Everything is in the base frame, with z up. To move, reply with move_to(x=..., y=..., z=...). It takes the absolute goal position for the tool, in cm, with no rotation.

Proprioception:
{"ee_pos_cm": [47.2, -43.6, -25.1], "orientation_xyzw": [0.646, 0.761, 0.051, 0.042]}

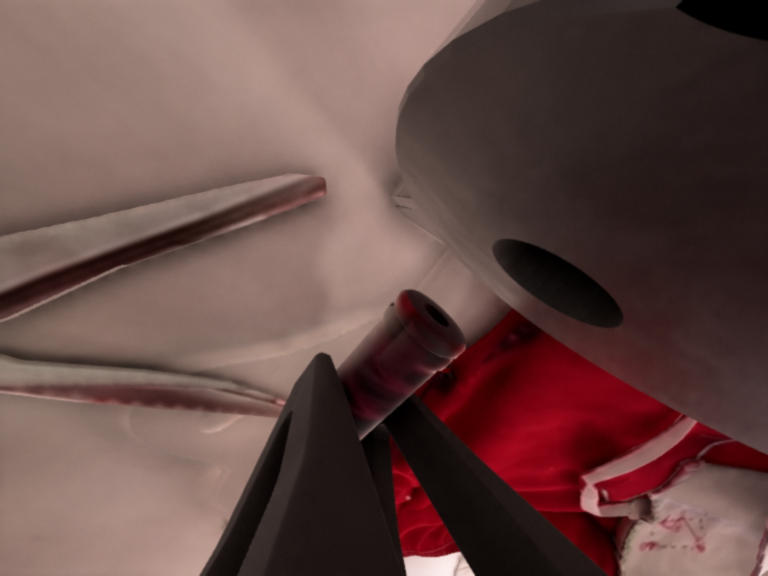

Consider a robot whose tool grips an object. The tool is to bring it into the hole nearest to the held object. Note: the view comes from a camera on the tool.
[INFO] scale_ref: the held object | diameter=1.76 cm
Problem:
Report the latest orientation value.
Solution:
[0.646, 0.761, 0.051, 0.042]
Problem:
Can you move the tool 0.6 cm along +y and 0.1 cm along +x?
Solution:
move_to(x=47.3, y=-43.0, z=-25.1)
